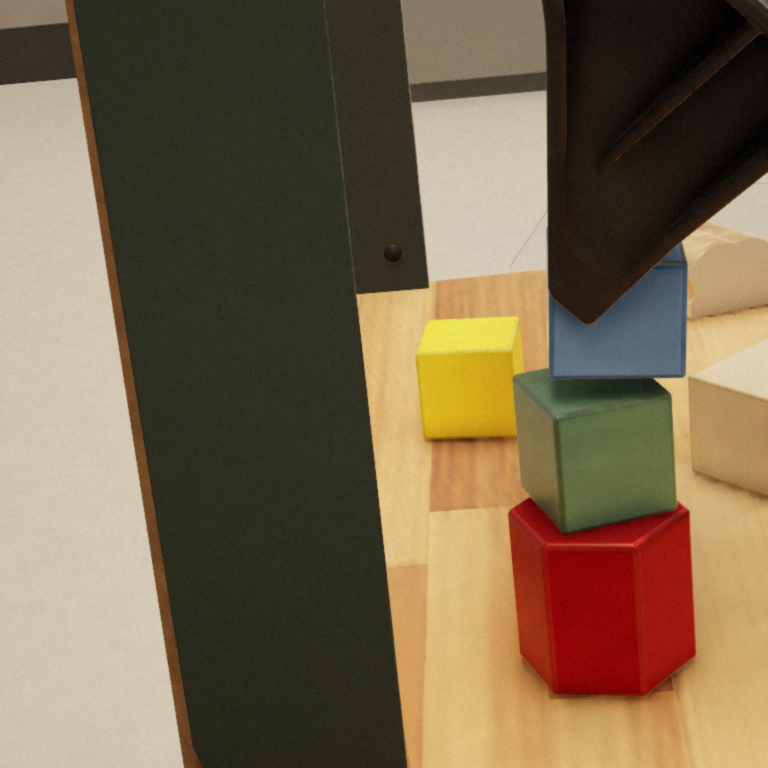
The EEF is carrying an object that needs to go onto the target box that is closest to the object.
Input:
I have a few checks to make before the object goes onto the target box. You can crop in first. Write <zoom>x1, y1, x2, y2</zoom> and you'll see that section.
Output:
<zoom>438, 250, 768, 580</zoom>
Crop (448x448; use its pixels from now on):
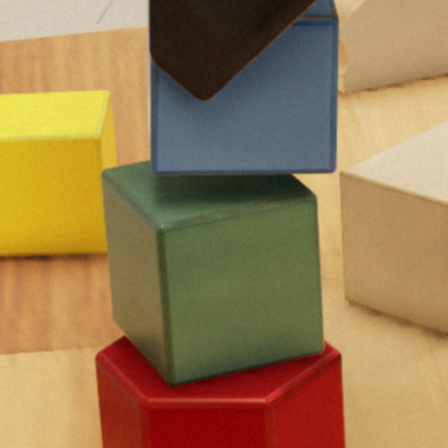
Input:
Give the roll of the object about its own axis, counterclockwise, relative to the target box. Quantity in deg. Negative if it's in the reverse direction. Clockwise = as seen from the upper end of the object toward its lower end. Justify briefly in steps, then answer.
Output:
Across its lower end, its midline runs from [149, 145] to [330, 143]
Matched to the target box, that would run from [154, 156] to [322, 131]
So it's rolled about 19° clockwise
=> -19
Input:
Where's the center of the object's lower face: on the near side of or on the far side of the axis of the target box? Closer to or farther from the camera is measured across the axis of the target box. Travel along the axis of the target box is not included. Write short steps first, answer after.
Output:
Lower end at [239, 144], target box at [206, 180]
Gap along the axis ≈ 5.4 mm
Pushed straight on, it lands at [241, 173]
Its miss has a component of 4.6 px to the far side
Scale that way ≈ 2.27 px/mm
Offset = 4.6 / 2.27 = 2.0 mm
=> far side
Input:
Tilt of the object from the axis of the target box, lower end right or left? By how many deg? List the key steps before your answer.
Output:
Lower end at [239, 144]
10 mm back along its center line: [239, 89]
If it were straight, that would be at [235, 89]
The difference has a component of 4.0 px right
At about 5.99 px/mm, that's 4.0 / 5.99 = 0.7 mm
Its upper end leans asin(0.7 / 10) = 4° that way, so its lower end points left
=> 4 deg left
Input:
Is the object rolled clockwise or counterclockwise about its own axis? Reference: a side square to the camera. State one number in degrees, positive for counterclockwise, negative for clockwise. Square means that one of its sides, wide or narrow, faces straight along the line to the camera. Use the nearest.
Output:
3
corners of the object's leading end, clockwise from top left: [147, 113], [323, 111], [337, 176], [150, 178]
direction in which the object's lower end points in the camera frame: [0.04, 0.92, 0.39]
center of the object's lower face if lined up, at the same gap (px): [204, 150]
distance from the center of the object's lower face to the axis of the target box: 6.3 mm
